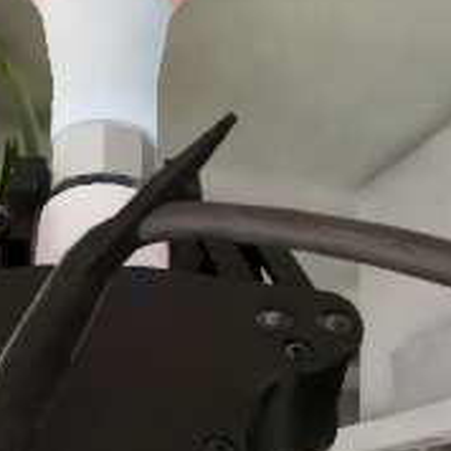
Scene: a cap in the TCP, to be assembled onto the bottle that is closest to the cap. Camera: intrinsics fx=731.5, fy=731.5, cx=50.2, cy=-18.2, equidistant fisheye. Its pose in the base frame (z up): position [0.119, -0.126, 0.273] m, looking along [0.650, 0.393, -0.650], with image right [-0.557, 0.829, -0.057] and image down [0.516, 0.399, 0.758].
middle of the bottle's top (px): (103,193)
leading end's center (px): (103,224)
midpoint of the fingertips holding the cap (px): (105,197)
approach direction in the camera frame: [0.06, -0.76, 0.65]
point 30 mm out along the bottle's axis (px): (99,315)
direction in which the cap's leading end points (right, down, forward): [0.08, -0.56, 0.82]
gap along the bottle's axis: 7.0 mm
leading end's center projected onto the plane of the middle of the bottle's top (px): (104,197)
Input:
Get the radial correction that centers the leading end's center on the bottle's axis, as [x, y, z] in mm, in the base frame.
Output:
[-1.4, -1.4, 0.0]
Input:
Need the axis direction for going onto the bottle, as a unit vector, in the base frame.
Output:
[0.00, 0.00, -1.00]
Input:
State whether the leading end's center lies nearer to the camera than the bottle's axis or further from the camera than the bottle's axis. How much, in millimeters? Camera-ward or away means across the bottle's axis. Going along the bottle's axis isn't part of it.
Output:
further, 2.0 mm
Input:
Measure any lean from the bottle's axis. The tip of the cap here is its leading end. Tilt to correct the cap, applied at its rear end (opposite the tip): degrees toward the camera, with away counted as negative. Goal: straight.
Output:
-15°
